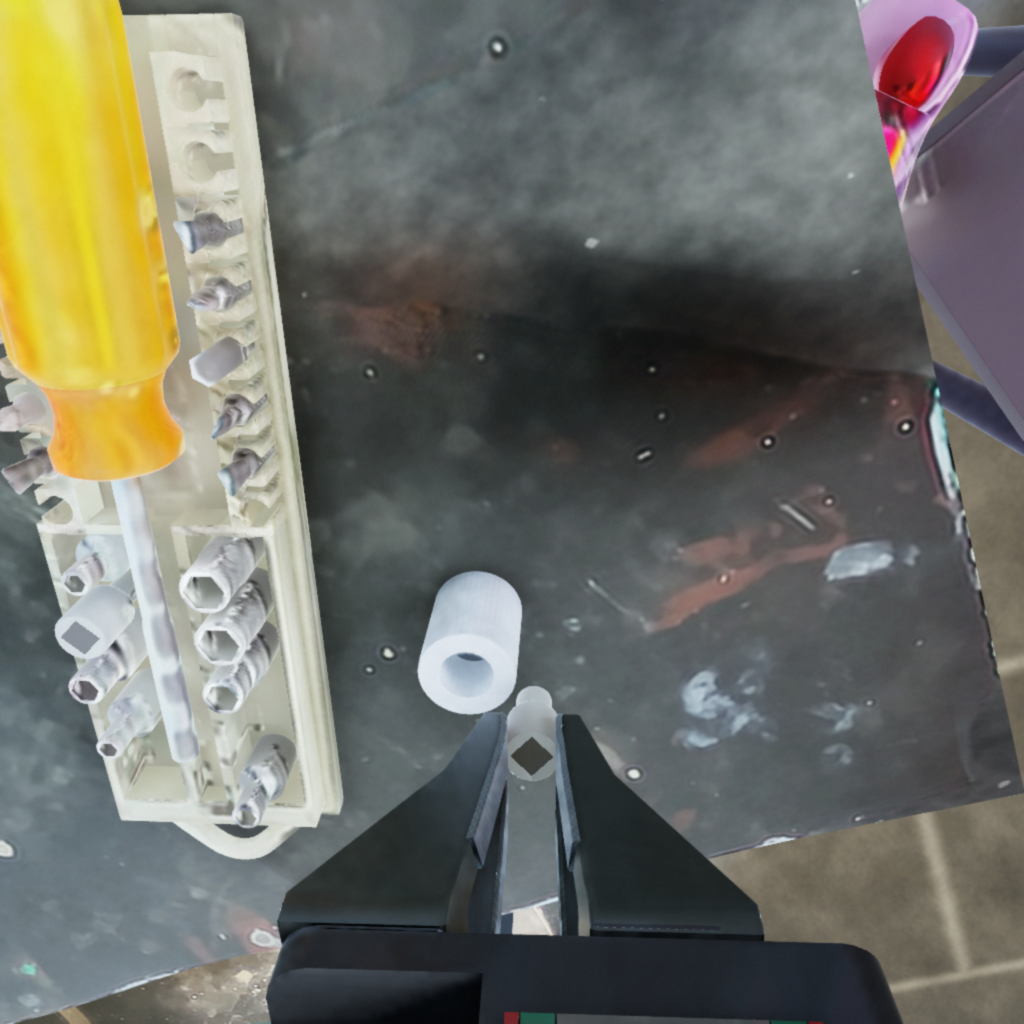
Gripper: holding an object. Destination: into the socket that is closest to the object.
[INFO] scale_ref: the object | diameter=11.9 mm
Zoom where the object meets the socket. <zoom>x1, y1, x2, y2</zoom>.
<zoom>350, 570, 680, 900</zoom>
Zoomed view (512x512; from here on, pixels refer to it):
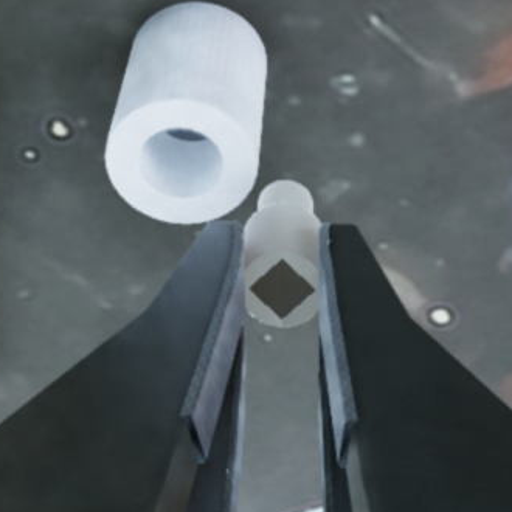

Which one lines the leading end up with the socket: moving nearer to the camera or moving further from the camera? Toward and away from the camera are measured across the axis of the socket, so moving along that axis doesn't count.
Nearer

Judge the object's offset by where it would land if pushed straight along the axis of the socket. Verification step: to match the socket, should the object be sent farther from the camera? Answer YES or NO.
NO

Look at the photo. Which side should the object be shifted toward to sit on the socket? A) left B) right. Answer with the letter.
A

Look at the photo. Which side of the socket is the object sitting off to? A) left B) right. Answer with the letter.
B

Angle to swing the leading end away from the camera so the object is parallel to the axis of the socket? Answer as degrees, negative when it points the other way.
-12

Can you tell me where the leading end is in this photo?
(285, 203)

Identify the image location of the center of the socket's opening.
(180, 163)

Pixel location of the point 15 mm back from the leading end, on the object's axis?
(283, 252)

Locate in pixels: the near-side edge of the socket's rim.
(184, 127)

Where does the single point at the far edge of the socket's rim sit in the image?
(177, 197)

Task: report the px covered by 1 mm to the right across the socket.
6.5

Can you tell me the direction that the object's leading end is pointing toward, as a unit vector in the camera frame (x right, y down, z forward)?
[0.05, -0.23, 0.97]

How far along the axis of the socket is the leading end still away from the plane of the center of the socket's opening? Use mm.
3.7 mm

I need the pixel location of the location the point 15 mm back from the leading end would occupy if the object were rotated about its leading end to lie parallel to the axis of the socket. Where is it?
(282, 271)

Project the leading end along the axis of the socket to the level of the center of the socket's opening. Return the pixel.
(286, 188)

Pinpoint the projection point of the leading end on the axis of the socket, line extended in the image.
(178, 178)
